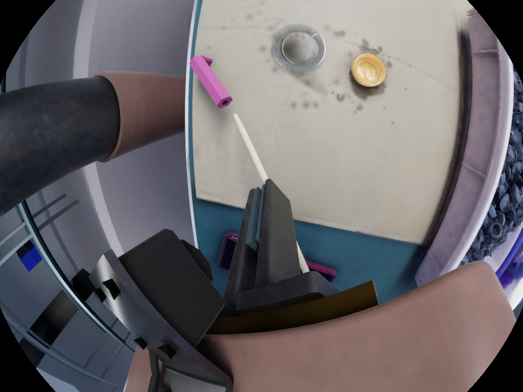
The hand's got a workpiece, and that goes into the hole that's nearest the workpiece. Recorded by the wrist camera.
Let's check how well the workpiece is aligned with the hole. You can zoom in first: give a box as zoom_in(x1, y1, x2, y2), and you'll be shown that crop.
zoom_in(210, 60, 310, 160)
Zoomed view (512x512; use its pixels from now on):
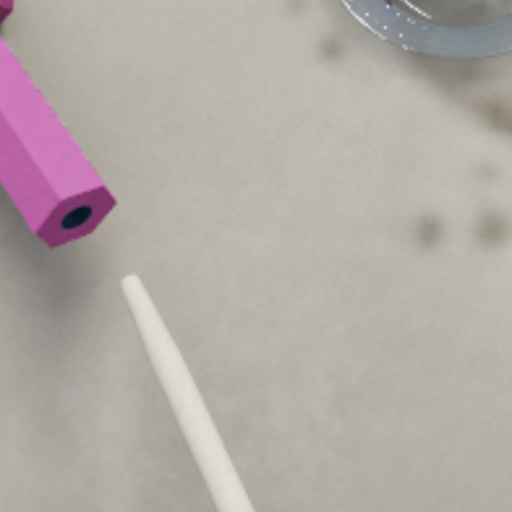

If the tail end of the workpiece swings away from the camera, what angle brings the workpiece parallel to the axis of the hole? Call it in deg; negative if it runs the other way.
16

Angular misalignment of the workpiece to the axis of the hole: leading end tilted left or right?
right

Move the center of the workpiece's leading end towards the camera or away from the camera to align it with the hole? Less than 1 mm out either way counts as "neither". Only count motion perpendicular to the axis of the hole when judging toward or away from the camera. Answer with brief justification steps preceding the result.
Leading end at (128, 280), hole at (76, 217)
Gap along the axis ≈ 17.6 mm
Pushed straight in, it lands at (75, 201)
Its miss has a component of 14.3 px towards the camera
Scale that way ≈ 2.9 px/mm
Offset = 14.3 / 2.9 = 4.9 mm
Answer: away
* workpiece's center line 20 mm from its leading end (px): (172, 374)
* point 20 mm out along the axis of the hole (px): (136, 306)
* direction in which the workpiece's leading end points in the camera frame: [-0.38, -0.89, 0.26]
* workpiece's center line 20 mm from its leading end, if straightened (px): (194, 380)
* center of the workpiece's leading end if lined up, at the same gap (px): (128, 295)
